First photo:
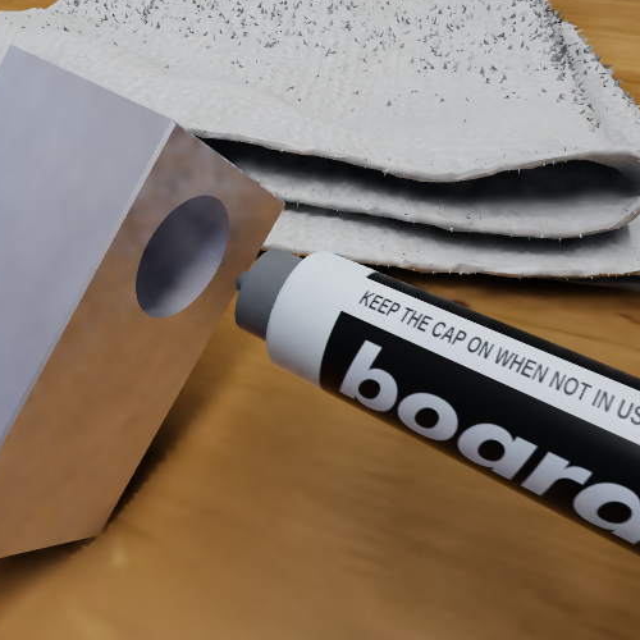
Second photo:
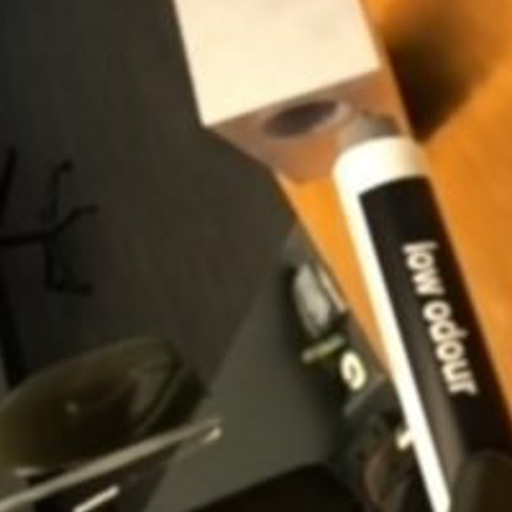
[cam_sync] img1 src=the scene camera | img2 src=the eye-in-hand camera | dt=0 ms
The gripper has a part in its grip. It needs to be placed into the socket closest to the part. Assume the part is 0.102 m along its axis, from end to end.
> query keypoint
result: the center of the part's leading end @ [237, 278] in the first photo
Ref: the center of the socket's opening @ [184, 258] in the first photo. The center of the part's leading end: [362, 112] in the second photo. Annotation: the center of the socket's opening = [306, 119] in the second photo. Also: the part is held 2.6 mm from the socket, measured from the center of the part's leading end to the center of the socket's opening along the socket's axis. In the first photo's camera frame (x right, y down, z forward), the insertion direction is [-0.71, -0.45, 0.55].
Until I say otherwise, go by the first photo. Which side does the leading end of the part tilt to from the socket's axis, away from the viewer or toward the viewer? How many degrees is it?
1 degree toward
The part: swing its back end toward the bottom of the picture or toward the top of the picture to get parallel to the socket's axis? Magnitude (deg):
6 degrees down
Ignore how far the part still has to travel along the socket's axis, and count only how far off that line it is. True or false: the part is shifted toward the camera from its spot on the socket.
False
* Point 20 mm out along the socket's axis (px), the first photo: [300, 329]
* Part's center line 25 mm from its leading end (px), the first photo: [390, 349]
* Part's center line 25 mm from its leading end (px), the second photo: [397, 219]
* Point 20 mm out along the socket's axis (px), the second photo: [330, 207]
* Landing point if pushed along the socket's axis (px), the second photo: [359, 101]
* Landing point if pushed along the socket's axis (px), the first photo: [225, 271]
